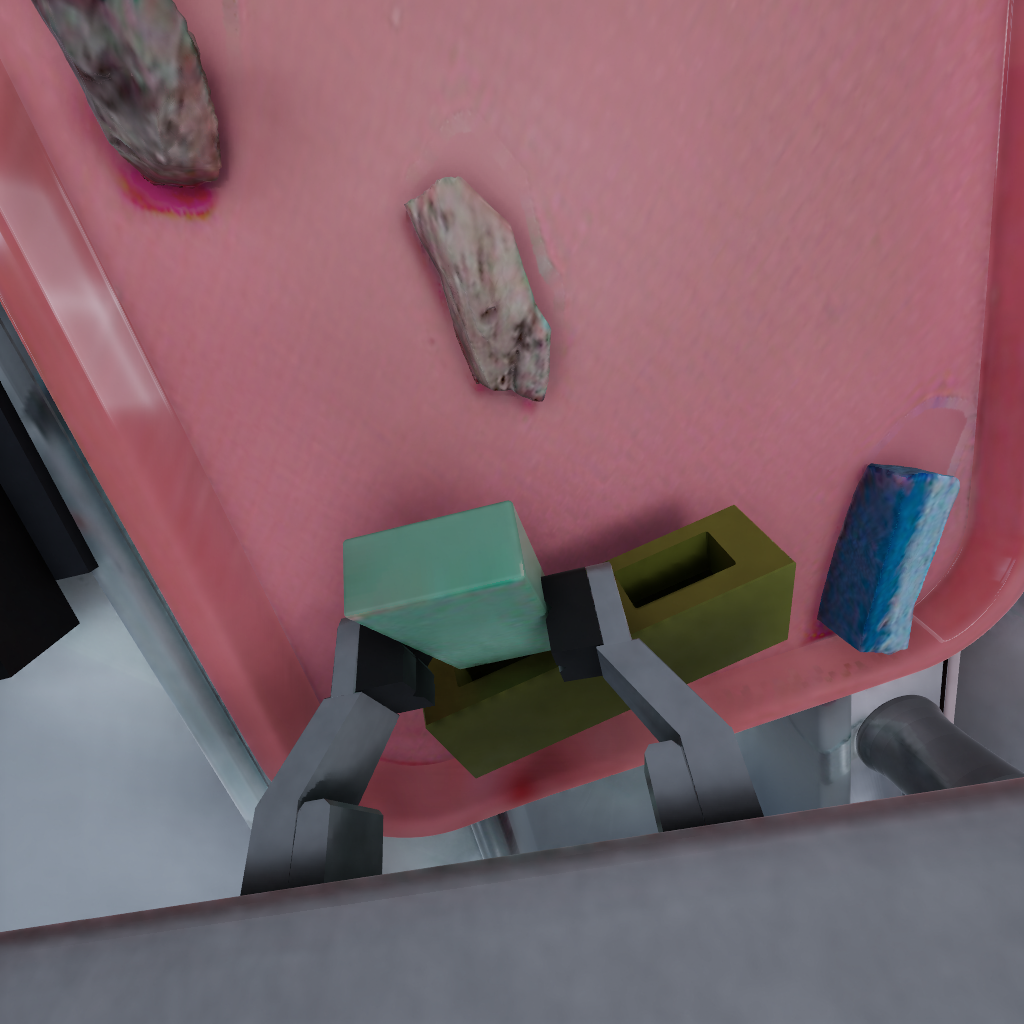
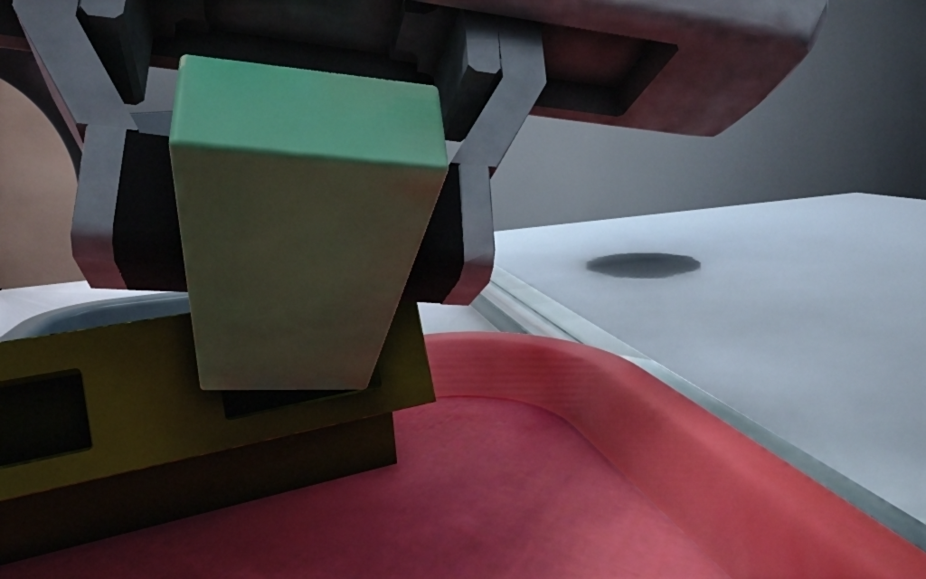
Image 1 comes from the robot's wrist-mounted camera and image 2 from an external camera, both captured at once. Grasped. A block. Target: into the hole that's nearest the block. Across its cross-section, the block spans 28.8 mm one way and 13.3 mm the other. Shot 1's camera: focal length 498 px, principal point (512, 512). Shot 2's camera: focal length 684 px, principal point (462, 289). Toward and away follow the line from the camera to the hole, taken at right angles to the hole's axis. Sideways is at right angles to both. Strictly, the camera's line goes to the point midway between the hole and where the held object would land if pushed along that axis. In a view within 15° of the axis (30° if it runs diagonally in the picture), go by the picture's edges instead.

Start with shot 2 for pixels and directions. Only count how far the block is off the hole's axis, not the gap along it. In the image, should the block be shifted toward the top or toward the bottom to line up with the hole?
Toward the bottom
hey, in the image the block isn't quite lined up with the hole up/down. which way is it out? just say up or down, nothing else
up
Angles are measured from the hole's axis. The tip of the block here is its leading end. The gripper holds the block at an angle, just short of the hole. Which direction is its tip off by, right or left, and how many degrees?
Right, 4 degrees
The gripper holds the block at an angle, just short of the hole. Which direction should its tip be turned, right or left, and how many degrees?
Left, 4 degrees
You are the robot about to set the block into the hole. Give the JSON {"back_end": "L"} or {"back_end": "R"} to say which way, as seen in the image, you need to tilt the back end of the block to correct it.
{"back_end": "R"}
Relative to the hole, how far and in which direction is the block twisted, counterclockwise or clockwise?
It's twisted 12° clockwise.
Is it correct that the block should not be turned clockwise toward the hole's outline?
Yes
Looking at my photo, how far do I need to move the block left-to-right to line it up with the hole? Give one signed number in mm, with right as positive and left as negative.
+3.3 mm
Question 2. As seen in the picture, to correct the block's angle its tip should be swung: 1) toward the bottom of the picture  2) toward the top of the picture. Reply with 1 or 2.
2
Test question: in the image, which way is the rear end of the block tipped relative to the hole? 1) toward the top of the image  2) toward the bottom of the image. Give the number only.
1
